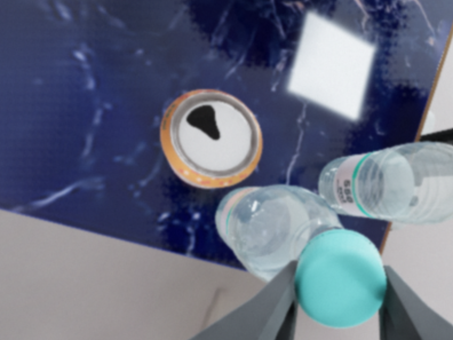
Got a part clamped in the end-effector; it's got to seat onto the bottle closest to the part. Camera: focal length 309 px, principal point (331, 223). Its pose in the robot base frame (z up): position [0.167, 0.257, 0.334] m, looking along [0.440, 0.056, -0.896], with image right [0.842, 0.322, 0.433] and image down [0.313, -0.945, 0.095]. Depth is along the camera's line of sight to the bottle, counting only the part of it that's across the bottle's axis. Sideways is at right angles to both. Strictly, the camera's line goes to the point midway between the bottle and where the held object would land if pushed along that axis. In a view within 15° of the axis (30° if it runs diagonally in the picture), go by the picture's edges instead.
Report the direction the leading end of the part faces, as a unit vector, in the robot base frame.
[0.35, 0.32, -0.88]

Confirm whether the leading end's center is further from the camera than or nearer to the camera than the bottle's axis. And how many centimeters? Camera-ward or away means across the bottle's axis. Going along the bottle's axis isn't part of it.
Nearer, 0.7 cm

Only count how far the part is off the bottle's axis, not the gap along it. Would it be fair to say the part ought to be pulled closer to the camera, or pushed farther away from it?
pushed

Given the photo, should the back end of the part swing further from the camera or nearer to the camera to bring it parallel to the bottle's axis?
Further

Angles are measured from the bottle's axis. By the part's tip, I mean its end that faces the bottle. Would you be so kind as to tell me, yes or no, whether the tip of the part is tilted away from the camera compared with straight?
Yes

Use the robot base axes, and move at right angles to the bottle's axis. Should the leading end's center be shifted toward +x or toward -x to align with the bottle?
+x

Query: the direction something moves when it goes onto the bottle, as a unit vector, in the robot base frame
[0.00, 0.00, -1.00]

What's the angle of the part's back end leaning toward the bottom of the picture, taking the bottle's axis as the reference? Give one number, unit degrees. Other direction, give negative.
+21.1

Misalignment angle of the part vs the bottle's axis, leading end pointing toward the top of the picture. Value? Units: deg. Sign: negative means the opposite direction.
+21.1

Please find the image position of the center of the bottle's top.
(321, 250)

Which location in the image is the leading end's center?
(339, 268)

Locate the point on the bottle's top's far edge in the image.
(347, 262)

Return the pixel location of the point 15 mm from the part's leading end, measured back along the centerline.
(340, 288)

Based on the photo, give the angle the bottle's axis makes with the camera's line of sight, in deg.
26.1 deg

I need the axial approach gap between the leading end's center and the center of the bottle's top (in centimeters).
3.5 cm

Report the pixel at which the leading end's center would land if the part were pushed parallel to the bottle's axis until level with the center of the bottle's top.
(306, 252)
